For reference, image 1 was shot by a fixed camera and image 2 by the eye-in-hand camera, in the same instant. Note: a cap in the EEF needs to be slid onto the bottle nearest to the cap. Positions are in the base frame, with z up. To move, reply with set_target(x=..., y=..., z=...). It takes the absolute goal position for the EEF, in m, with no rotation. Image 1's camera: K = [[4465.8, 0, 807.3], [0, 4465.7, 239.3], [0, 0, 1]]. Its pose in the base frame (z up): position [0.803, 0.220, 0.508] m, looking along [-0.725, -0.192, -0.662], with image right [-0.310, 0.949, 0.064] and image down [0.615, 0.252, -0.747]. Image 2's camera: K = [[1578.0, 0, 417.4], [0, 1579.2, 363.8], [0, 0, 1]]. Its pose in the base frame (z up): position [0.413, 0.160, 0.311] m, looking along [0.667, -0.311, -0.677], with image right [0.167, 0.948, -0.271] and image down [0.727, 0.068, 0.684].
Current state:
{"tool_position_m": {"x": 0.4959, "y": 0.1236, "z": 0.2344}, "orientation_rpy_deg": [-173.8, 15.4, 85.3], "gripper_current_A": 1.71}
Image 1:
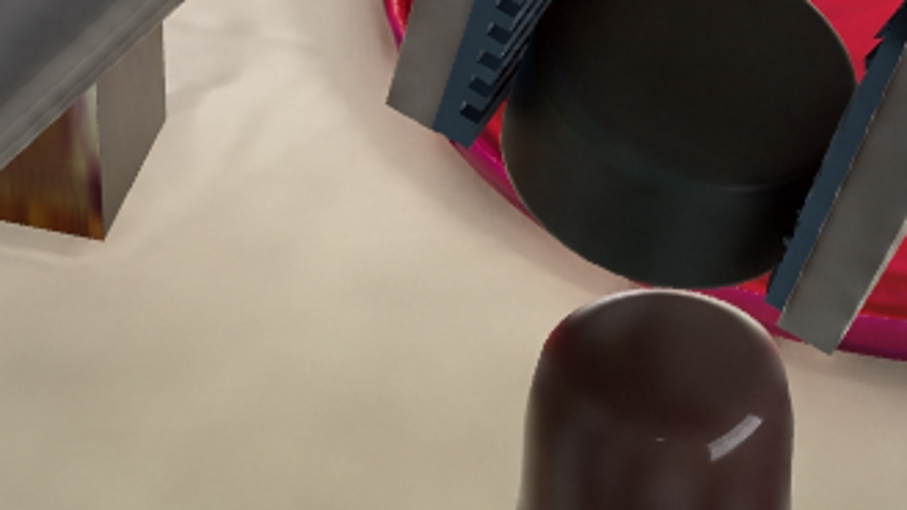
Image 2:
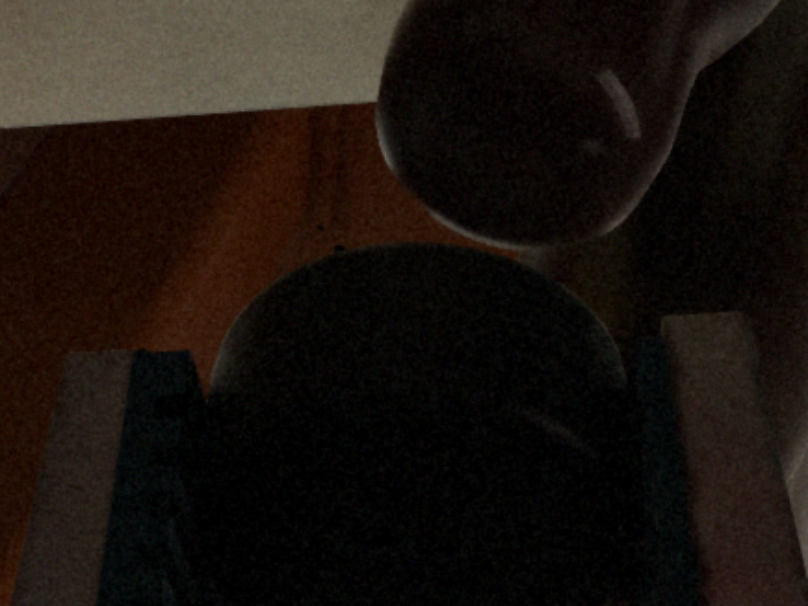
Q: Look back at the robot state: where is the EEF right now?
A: {"x": 0.4959, "y": 0.1236, "z": 0.2344}
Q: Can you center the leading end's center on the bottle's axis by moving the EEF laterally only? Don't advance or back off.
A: set_target(x=0.4932, y=0.1242, z=0.2344)
